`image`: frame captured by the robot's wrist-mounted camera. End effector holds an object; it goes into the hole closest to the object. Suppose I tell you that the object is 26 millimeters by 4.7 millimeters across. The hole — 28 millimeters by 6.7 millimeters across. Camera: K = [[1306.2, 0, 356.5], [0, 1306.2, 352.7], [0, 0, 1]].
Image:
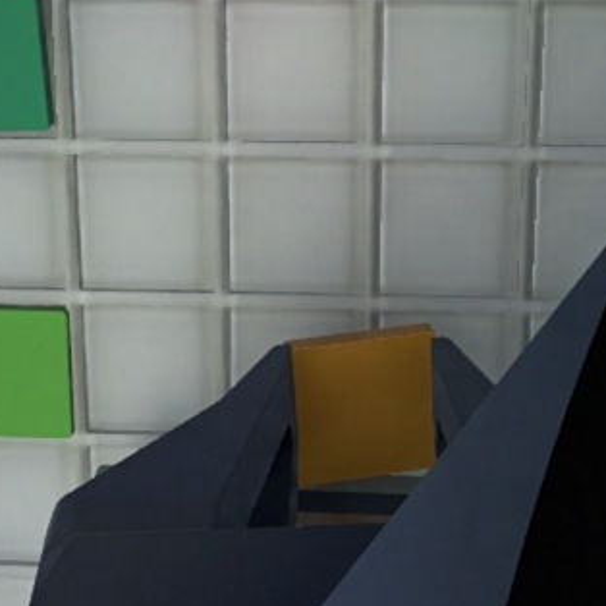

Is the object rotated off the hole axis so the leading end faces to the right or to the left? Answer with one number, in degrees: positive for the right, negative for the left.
4

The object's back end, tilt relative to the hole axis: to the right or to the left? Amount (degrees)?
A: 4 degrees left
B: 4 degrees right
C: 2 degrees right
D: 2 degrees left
A

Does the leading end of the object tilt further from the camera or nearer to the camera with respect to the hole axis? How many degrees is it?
Nearer, 3 degrees

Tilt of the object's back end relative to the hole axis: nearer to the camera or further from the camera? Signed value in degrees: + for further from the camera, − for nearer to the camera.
3

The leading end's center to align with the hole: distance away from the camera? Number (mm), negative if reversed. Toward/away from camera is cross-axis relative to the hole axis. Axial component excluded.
-6.9

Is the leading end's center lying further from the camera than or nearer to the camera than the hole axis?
Further

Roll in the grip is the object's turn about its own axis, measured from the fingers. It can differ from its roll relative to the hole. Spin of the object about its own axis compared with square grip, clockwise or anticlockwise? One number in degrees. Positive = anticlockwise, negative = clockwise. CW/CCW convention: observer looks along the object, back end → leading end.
10

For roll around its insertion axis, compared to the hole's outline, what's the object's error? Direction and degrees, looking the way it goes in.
Counterclockwise 14°

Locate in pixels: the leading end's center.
(368, 471)

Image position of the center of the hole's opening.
(365, 503)

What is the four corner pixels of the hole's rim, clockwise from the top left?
(286, 489), (446, 495), (446, 517), (282, 511)

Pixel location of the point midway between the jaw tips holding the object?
(363, 373)

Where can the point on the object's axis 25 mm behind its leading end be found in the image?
(359, 341)

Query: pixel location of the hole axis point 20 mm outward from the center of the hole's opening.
(366, 402)

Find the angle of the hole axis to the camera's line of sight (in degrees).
56 degrees

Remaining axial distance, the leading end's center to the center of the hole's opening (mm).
2.1 mm

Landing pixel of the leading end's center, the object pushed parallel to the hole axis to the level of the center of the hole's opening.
(368, 481)

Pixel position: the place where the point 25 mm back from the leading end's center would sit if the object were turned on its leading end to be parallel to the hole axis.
(369, 345)
